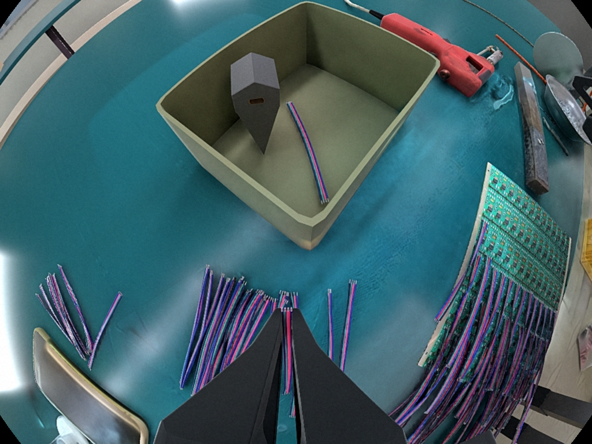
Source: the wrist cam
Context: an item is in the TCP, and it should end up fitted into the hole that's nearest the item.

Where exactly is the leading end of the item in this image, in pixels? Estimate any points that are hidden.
[286, 307]

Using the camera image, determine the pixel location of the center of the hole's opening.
[256, 101]

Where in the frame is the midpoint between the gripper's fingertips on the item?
[287, 317]

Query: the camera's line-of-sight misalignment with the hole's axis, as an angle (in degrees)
47

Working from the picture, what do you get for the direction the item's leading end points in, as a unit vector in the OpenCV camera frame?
[0.03, -0.88, -0.48]

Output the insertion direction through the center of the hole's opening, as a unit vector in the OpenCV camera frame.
[-0.17, -0.96, 0.24]

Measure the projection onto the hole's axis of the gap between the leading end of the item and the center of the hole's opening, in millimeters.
109.4

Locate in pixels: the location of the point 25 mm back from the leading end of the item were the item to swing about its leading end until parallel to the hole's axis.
[296, 363]

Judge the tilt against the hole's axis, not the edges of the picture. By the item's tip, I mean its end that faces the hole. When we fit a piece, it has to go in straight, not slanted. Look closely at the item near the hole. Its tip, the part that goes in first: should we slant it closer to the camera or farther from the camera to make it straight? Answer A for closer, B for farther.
B

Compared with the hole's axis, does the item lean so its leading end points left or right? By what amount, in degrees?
7 degrees right

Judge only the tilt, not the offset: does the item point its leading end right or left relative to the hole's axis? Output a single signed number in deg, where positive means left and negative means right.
-7

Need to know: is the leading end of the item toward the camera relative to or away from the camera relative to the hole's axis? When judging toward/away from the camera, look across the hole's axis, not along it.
Toward

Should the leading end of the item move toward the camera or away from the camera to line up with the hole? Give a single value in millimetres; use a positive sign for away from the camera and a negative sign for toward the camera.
2.8
